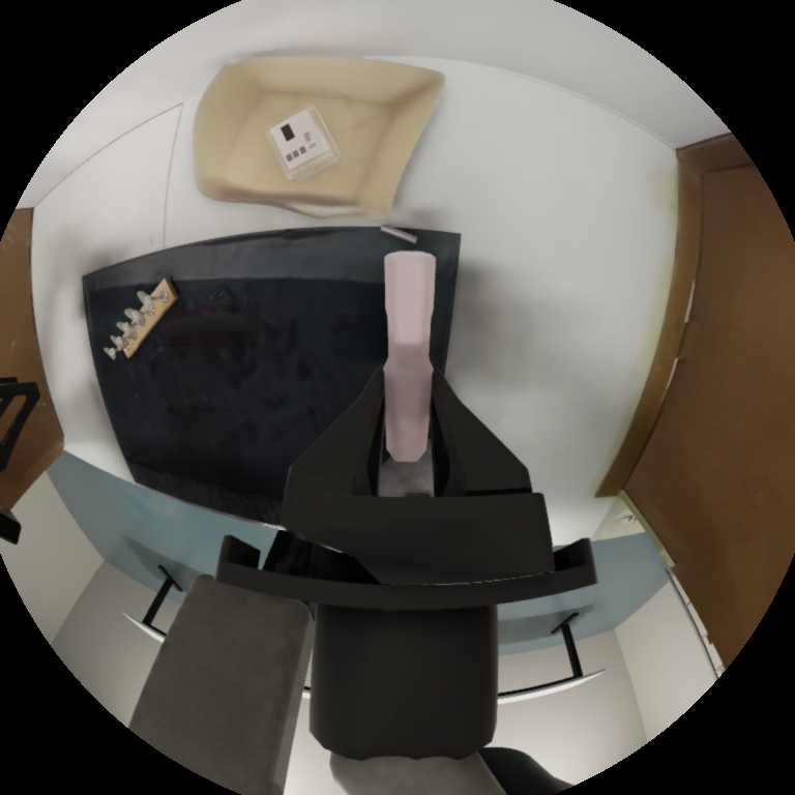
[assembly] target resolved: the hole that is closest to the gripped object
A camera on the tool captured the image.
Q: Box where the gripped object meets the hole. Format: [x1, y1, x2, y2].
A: [250, 350, 570, 670]
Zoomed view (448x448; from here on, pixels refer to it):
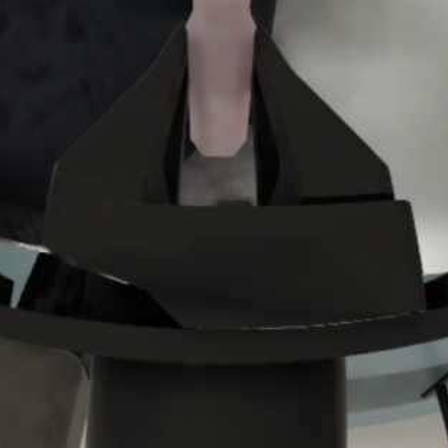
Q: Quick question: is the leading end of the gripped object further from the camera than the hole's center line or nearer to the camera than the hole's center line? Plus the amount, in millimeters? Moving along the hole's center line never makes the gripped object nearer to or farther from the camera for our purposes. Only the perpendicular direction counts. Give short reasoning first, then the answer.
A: Leading end at (218, 139), hole at (234, 217)
Gap along the axis ≈ 43.4 mm
Pushed straight in, it lands at (221, 215)
Its miss has a component of 2.6 px further from the camera
Scale that way ≈ 1.52 px/mm
Offset = 2.6 / 1.52 = 1.7 mm
Answer: further, 1.7 mm
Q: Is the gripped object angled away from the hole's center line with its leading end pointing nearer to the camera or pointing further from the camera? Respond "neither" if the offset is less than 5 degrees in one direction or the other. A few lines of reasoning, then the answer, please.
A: If it were straight, the gripped object would be seen about 55° from end-on
It's seen about 42° from end-on
Its back end leans 55 - 42 = 13° nearer to the camera, so its leading end points further from the camera
Answer: further
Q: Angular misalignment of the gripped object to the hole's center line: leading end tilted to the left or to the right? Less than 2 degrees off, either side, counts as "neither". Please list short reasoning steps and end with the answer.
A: Leading end at (218, 139)
50 mm back along its center line: (220, 35)
If it were straight, that would be at (213, 21)
The difference has a component of 6.9 px to the right
At about 2.96 px/mm, that's 6.9 / 2.96 = 2.3 mm
Its back end leans asin(2.3 / 50) = 3° that way, so its leading end points to the left
Answer: left
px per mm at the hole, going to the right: 2.2
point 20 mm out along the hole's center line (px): (234, 185)
